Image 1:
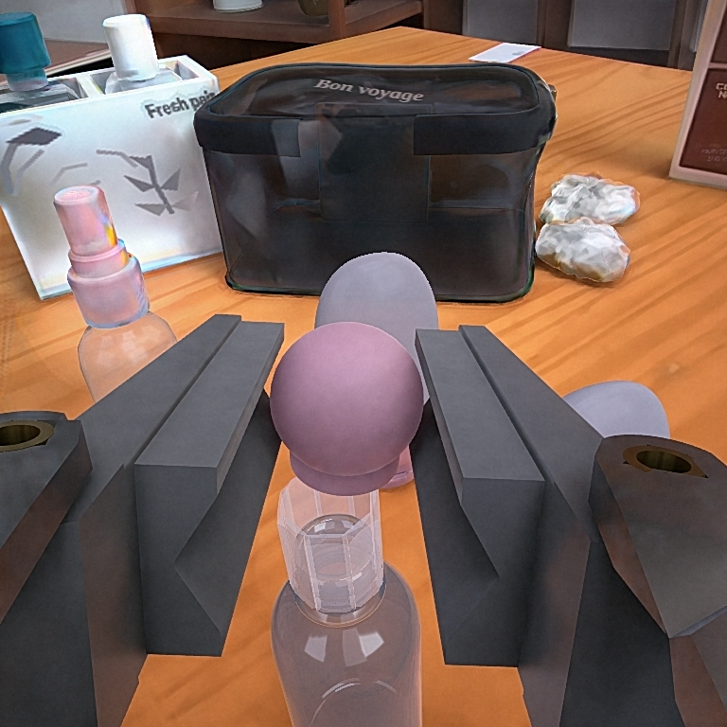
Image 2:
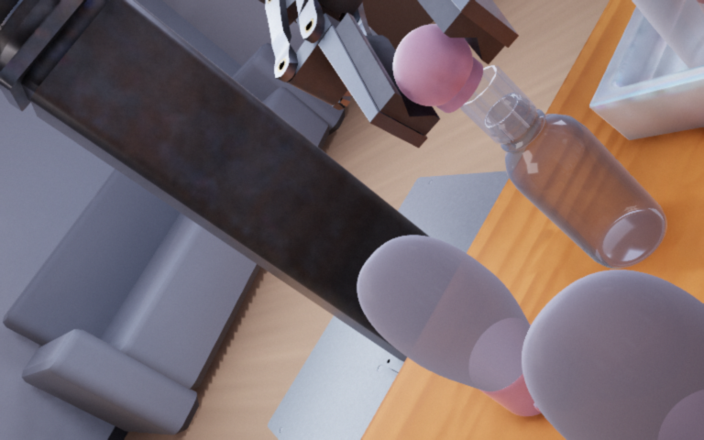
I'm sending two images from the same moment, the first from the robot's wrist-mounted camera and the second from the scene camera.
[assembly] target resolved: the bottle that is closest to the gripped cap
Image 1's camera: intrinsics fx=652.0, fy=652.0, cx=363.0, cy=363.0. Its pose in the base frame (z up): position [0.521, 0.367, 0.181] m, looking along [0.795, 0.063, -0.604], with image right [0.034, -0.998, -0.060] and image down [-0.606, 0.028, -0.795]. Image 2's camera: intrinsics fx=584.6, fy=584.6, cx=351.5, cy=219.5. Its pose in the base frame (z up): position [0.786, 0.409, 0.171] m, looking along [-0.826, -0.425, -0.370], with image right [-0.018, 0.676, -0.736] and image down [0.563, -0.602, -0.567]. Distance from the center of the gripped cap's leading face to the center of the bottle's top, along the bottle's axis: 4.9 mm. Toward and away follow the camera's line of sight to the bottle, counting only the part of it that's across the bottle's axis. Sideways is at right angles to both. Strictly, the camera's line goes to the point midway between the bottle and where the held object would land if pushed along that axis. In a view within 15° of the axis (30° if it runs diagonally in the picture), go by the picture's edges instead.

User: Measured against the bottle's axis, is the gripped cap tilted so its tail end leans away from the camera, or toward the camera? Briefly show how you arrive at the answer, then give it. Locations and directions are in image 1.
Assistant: Leading end at [344, 458]
20 mm back along its center line: [348, 363]
If it were straight, that would be at [334, 368]
The difference has a component of 4.5 px away from the camera
At about 3.81 px/mm, that's 4.5 / 3.81 = 1.2 mm
Its tail end leans asin(1.2 / 20) = 3° that way, so its leading end points toward the camera
So: away

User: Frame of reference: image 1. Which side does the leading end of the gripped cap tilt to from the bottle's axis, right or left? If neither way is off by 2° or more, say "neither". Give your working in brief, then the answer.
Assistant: Leading end at [344, 458]
20 mm back along its center line: [348, 363]
If it were straight, that would be at [334, 368]
The difference has a component of 14.6 px right
At about 6.3 px/mm, that's 14.6 / 6.3 = 2.3 mm
Its tail end leans asin(2.3 / 20) = 7° that way, so its leading end points left
So: left

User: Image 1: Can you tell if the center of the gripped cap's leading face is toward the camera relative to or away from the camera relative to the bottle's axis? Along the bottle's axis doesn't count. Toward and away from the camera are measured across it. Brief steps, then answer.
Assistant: Image 1: leading end at [344, 458], bottle at [327, 499]
Image 2: leading end at [462, 88], bottle at [476, 85]
Let g be the gap along the axis, d the offset away from image 1's camera, and s the offset to the right in image 1
s ≈ 3.8 mm
In image 1 it looks 6.6 mm out along the axis: 0.66 g + 0.75 d - 0.02 s = 6.6
In image 2 it looks 2.8 mm out along the axis: 0.93 g - 0.38 d = 2.8
Solving: g = 4.9 mm, d = 4.6 mm
So: away

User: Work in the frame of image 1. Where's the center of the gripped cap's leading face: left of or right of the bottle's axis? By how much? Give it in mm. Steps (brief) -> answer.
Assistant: Leading end at [344, 458], bottle at [327, 499]
Gap along the axis ≈ 4.9 mm
Pushed straight on, it lands at [346, 477]
Its miss has a component of 21.6 px right
Scale that way ≈ 5.63 px/mm
Offset = 21.6 / 5.63 = 3.8 mm
So: right, 3.8 mm
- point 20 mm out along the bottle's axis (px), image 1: [315, 414]
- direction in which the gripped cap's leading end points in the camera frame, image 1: [-0.05, 0.84, 0.54]
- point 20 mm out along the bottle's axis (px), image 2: [436, 45]
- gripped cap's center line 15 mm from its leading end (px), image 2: [428, 62]
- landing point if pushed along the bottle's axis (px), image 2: [472, 97]

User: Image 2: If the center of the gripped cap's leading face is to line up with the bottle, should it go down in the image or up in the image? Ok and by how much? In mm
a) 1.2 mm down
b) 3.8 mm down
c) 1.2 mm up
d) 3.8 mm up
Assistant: d

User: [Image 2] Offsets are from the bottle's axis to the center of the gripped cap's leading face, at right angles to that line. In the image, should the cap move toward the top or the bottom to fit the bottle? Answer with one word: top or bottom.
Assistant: top
